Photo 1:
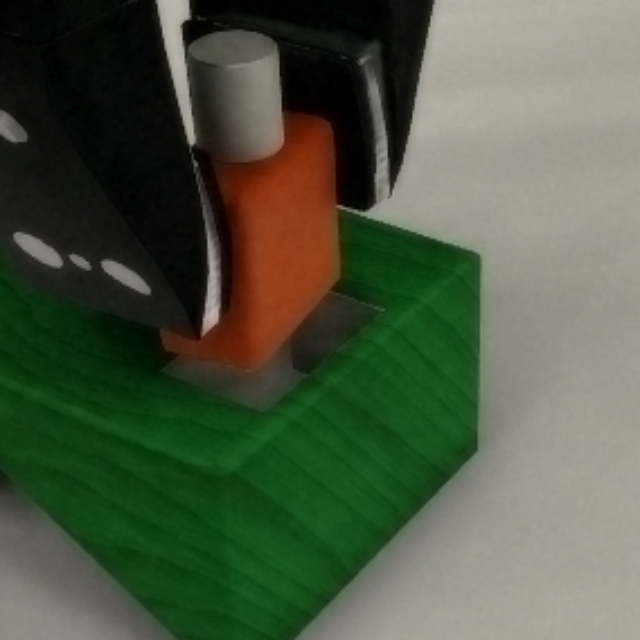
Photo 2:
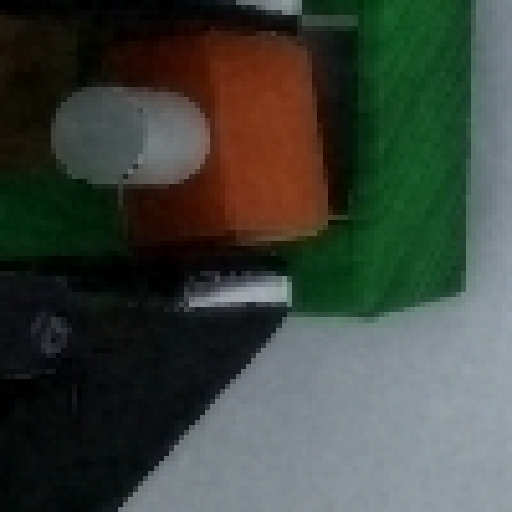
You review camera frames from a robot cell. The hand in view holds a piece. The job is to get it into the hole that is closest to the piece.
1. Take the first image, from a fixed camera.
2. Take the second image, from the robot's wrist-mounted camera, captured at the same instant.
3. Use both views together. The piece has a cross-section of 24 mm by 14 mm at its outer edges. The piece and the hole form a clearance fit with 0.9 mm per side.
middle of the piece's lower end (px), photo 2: [271, 143]
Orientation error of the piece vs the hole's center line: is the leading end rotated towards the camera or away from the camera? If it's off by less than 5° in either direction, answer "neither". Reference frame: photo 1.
neither
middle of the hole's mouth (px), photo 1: [275, 334]
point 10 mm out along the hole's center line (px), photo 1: [270, 266]
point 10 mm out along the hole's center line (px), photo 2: [251, 113]
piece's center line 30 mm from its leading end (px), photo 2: [133, 136]
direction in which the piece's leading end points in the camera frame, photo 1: [0.00, 0.84, 0.55]
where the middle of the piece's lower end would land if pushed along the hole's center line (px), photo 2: [286, 143]
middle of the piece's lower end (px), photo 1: [254, 319]
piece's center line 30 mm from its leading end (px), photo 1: [236, 96]
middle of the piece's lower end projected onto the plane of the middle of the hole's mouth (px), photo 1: [256, 347]
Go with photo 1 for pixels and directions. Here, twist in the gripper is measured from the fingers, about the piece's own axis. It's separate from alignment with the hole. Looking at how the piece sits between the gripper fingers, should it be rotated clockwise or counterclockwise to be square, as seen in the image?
Clockwise
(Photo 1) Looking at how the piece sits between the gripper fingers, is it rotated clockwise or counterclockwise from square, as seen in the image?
Counterclockwise
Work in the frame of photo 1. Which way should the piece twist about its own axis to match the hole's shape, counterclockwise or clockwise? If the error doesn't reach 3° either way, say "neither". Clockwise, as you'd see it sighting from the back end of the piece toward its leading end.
clockwise
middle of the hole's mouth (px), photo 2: [289, 116]
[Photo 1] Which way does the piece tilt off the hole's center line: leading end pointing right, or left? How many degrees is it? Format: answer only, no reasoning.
right, 0.1°
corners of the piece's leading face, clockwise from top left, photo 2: [209, 58], [310, 43], [334, 228], [233, 242]
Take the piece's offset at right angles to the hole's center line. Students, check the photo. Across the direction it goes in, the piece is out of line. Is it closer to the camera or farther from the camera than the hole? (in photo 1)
Closer
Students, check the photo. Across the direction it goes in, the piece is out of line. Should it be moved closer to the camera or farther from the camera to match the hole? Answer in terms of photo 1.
Farther
